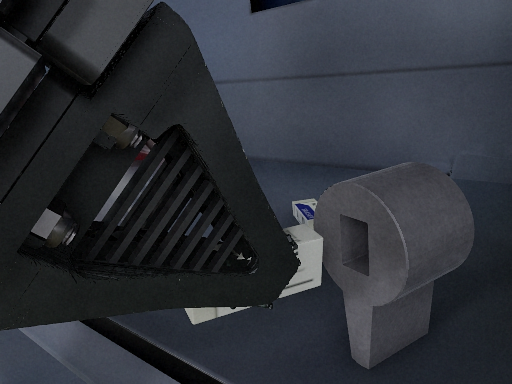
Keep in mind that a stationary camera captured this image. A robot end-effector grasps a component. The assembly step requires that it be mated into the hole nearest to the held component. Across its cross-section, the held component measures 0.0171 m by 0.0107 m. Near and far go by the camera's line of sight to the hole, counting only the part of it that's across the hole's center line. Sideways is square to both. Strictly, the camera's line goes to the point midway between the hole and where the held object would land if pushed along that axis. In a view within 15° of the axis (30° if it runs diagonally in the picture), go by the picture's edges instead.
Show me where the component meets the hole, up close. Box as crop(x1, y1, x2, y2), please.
crop(250, 150, 400, 300)
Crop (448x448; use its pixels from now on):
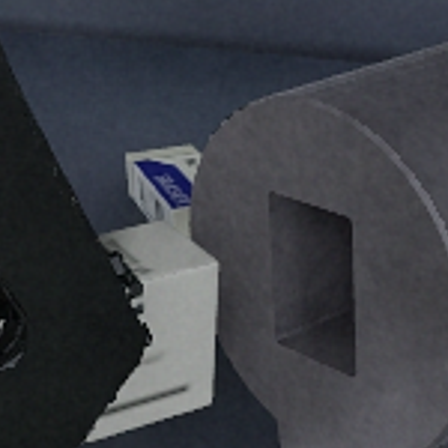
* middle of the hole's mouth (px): (311, 283)
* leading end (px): (189, 310)
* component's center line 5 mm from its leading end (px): (148, 322)
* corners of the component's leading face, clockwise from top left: (164, 217), (221, 260), (214, 405), (160, 355)
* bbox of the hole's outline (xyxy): [267, 190, 356, 379]
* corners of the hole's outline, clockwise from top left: (267, 190), (351, 217), (356, 379), (275, 342)
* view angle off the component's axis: 62 deg
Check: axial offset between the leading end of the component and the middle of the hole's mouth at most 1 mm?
no
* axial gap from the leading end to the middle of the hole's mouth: 19.8 mm
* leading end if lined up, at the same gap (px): (177, 337)
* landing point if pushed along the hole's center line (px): (324, 257)
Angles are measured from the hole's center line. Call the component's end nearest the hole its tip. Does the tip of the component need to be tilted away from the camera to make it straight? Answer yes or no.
yes
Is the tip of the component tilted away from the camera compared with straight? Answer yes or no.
no
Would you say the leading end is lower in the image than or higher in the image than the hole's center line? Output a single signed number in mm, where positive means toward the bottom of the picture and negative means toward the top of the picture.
-2.2
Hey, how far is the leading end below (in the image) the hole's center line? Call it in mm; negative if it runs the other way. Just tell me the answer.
-2.2
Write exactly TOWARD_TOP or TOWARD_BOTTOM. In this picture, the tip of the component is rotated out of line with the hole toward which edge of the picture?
TOWARD_BOTTOM
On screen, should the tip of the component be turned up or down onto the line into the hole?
up
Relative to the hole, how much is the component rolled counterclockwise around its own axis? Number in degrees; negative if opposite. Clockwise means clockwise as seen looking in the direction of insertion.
-8
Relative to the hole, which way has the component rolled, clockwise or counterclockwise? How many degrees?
clockwise, 8 deg
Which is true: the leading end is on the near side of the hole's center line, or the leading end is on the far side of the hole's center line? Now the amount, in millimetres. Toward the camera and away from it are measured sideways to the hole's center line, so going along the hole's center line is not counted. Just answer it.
near side, 4.0 mm
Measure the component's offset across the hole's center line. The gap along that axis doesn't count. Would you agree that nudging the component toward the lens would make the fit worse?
Yes
